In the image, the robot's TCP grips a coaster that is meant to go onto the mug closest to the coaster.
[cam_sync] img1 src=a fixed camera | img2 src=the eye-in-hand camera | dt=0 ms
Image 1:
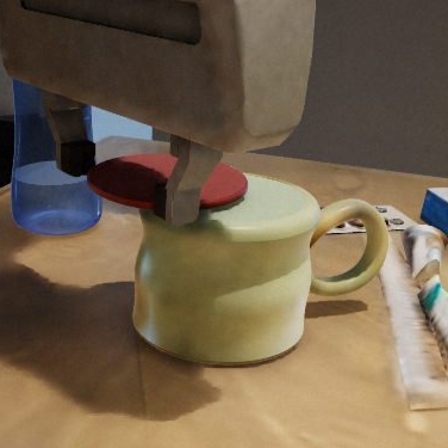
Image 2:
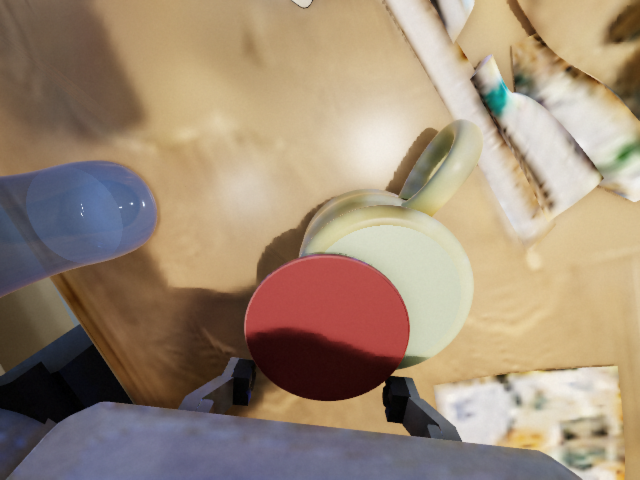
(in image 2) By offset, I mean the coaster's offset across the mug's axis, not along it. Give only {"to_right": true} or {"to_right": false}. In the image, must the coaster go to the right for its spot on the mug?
{"to_right": true}
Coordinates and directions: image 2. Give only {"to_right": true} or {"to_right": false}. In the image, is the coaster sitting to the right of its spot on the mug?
{"to_right": false}
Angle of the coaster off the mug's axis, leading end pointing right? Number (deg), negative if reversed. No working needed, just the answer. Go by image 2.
-1
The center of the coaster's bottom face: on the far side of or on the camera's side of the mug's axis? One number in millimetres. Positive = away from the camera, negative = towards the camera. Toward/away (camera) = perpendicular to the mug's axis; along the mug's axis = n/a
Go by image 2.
13.9
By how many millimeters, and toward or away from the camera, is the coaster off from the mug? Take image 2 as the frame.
13.9 mm away from the camera.
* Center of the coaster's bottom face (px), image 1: [166, 183]
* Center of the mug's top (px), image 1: [229, 195]
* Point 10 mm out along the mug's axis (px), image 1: [230, 177]
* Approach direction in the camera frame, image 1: [-0.01, 0.87, 0.49]
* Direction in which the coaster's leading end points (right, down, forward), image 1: [-0.02, 0.87, 0.50]
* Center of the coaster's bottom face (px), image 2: [326, 330]
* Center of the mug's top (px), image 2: [382, 299]
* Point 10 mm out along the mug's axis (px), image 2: [385, 308]
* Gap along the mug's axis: 3.3 mm
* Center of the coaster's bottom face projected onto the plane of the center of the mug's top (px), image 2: [326, 326]
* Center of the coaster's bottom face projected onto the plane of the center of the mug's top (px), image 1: [166, 188]
